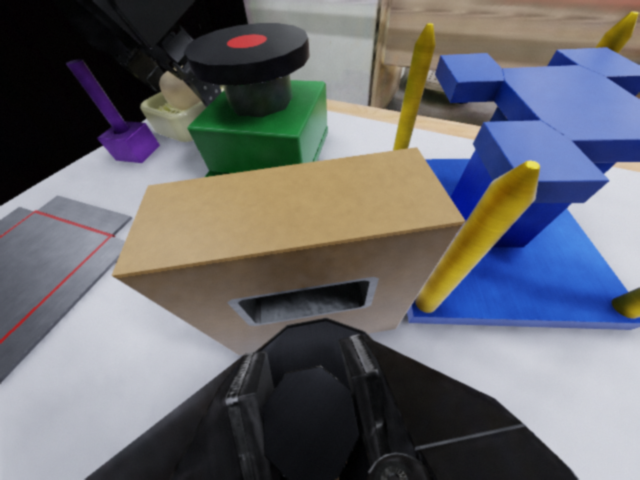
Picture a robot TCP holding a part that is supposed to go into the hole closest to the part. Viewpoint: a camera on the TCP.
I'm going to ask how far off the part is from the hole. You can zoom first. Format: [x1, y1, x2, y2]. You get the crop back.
[170, 220, 430, 480]
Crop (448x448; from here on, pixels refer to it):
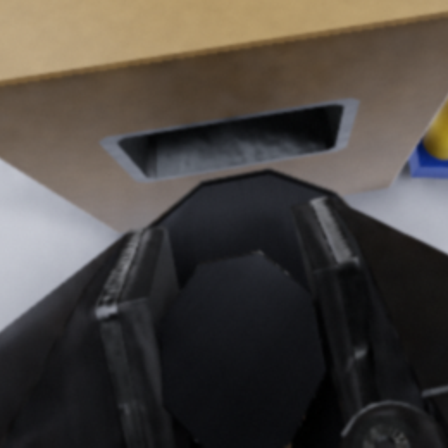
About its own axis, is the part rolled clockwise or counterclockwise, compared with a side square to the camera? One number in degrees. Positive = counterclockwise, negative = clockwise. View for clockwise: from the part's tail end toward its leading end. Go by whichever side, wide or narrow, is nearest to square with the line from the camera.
4
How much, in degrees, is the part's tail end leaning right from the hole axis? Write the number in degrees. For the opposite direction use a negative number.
1
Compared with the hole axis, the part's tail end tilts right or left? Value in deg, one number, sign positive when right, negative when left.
1
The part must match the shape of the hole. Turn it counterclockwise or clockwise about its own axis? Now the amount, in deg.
1 degree clockwise
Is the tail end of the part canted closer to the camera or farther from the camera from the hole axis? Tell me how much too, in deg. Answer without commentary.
4 degrees farther
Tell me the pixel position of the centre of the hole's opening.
(237, 145)
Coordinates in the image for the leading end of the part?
(241, 187)
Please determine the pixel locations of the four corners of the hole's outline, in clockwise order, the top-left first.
(113, 139), (345, 102), (334, 149), (149, 179)
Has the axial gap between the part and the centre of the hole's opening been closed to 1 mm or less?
no
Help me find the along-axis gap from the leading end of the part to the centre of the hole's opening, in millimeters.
11
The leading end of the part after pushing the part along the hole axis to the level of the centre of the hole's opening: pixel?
(236, 145)
